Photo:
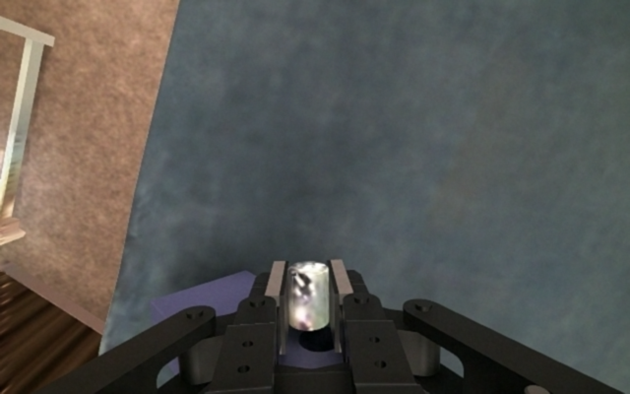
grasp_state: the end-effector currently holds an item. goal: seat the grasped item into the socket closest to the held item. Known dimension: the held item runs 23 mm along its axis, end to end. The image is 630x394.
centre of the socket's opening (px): (320, 338)
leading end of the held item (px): (309, 320)
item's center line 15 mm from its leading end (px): (308, 286)
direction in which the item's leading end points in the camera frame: [0.01, 0.99, 0.13]
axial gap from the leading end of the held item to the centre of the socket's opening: 8.3 mm
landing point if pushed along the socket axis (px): (309, 338)

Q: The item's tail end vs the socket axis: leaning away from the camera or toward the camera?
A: away

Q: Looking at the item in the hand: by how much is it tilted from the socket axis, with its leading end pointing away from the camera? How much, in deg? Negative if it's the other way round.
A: -4
